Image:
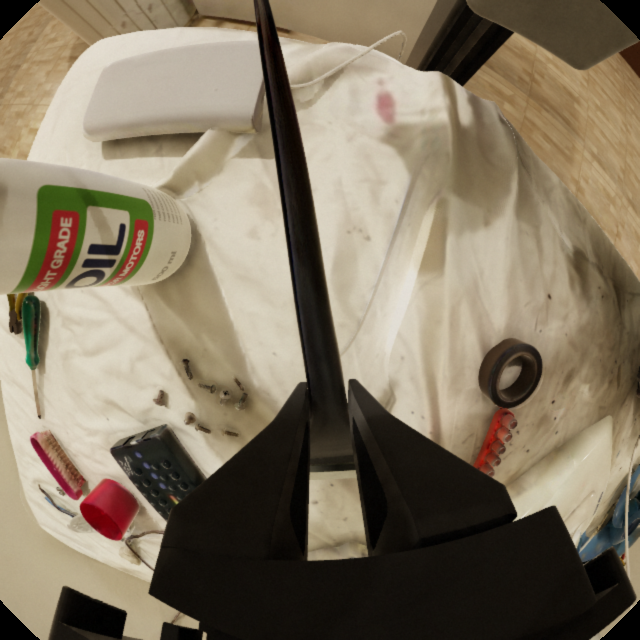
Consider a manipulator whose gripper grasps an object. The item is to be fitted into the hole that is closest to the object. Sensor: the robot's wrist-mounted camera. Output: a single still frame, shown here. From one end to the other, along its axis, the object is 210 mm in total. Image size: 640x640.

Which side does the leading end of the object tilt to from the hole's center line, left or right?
right
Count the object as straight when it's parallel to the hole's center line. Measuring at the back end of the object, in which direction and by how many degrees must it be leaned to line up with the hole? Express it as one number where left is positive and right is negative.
-4°
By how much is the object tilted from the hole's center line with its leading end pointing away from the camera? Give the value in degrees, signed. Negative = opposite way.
1
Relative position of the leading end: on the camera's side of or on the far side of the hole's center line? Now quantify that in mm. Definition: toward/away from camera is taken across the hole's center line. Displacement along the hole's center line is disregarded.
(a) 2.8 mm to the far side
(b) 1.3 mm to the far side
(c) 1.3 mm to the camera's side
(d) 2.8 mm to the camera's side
c
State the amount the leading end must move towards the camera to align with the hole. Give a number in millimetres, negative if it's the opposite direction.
-1.3
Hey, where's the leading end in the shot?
(340, 461)
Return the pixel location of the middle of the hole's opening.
(344, 461)
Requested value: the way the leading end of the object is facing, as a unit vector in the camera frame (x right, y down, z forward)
[0.11, 0.68, 0.72]
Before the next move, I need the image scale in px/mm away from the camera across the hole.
1.4
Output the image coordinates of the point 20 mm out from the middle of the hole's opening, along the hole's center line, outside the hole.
(345, 452)
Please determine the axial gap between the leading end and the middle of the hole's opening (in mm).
1.5 mm
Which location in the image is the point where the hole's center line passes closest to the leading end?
(344, 460)
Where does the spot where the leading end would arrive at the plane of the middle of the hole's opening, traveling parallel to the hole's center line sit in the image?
(339, 462)
